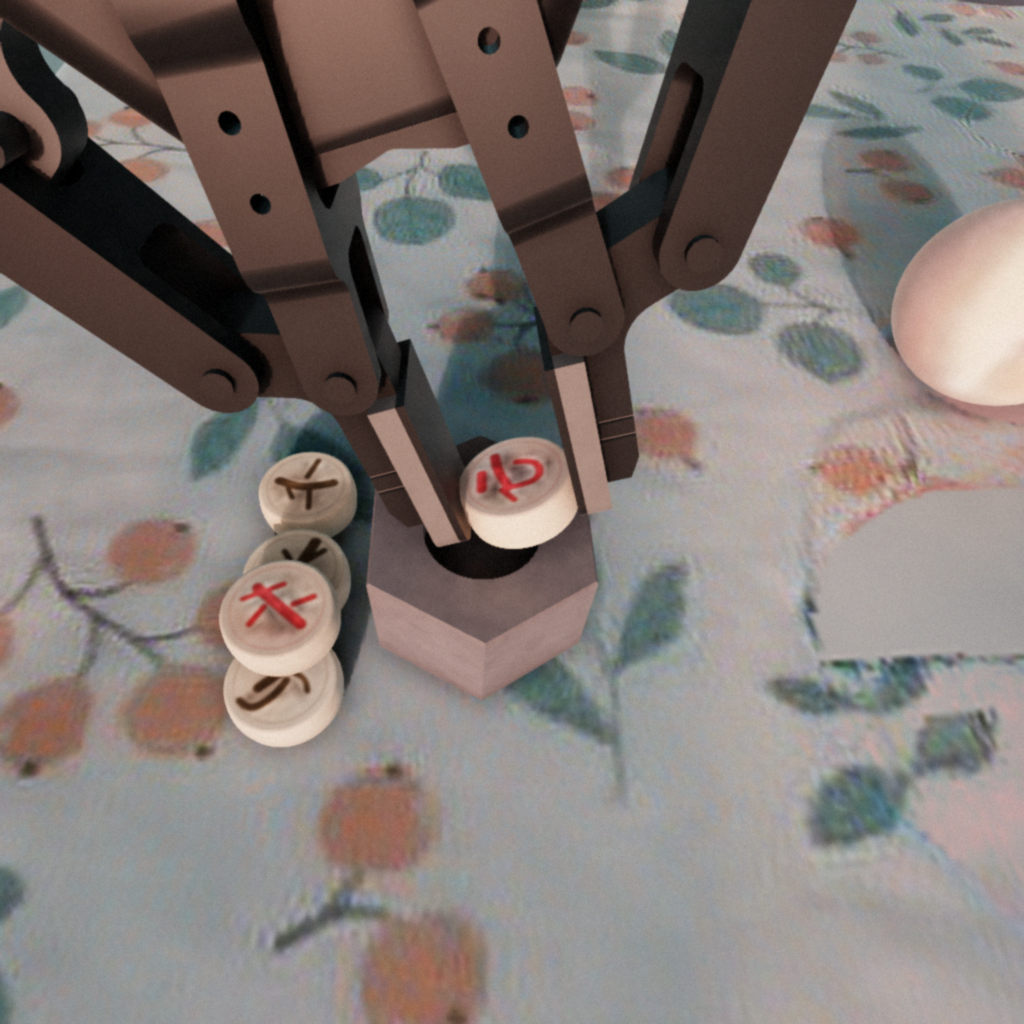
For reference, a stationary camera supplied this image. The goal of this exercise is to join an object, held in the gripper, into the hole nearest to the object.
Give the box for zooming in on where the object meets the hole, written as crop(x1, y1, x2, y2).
crop(390, 360, 680, 650)
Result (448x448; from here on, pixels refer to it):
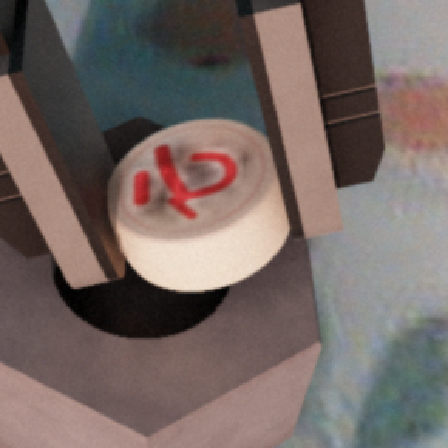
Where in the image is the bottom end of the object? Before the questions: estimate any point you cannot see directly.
(208, 227)
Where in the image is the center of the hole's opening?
(143, 259)
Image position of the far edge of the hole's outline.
(150, 188)
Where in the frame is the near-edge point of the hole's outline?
(134, 338)
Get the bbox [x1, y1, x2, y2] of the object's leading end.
[124, 166, 294, 294]
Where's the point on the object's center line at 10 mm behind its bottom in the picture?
(191, 177)
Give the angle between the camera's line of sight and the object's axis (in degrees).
46
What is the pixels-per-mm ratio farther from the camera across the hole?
5.8
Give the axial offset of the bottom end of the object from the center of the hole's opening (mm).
5
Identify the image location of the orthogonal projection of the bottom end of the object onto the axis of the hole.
(143, 239)
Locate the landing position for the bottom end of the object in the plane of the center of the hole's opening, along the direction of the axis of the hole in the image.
(205, 247)
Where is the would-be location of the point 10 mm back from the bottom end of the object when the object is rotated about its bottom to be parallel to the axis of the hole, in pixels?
(213, 183)
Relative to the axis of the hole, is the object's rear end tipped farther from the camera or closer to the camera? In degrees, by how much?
7° farther
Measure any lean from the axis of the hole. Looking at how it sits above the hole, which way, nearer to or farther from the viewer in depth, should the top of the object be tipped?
Toward the viewer
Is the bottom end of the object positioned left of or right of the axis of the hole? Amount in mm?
9 mm right
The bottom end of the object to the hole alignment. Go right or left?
left
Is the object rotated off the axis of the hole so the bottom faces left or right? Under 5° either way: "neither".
right
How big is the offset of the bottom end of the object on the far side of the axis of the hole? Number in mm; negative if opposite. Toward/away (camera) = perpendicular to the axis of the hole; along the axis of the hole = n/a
+3
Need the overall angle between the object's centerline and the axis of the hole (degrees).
19
